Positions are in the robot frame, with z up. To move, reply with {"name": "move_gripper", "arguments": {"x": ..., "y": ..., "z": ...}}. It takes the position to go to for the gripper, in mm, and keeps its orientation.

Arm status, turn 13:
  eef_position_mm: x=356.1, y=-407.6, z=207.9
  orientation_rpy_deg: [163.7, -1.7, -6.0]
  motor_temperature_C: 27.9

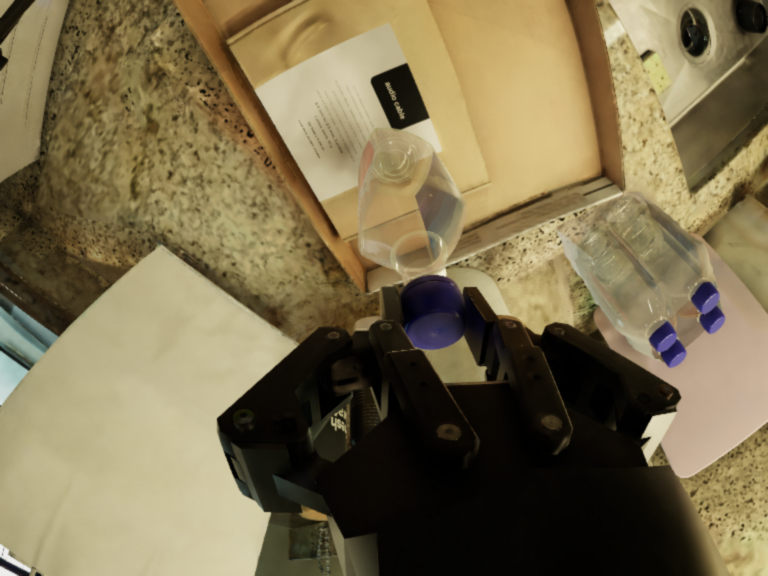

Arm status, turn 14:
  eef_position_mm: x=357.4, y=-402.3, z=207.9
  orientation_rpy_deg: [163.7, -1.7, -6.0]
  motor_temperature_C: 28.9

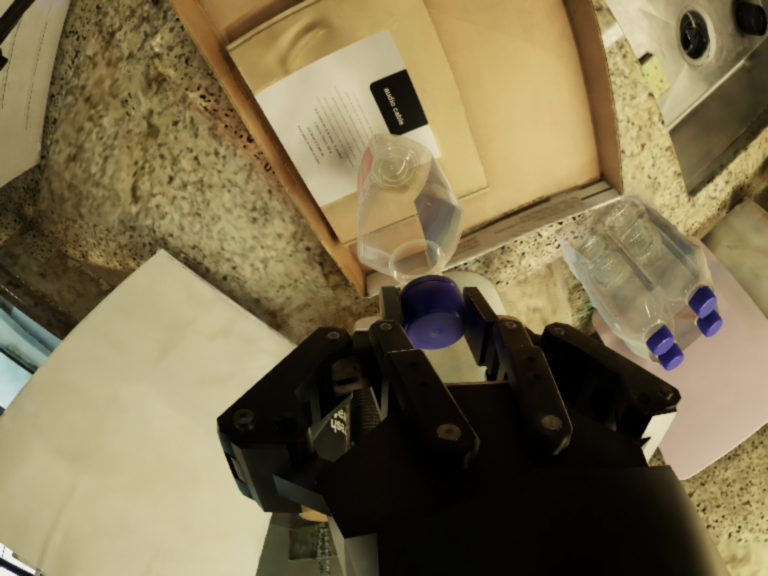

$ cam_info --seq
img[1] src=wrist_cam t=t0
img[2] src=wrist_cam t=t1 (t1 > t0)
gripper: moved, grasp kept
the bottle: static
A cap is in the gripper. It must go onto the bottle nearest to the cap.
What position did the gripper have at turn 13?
x=356.1, y=-407.6, z=207.9

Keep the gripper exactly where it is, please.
{"name": "move_gripper", "arguments": {"x": 357.4, "y": -402.3, "z": 207.9}}
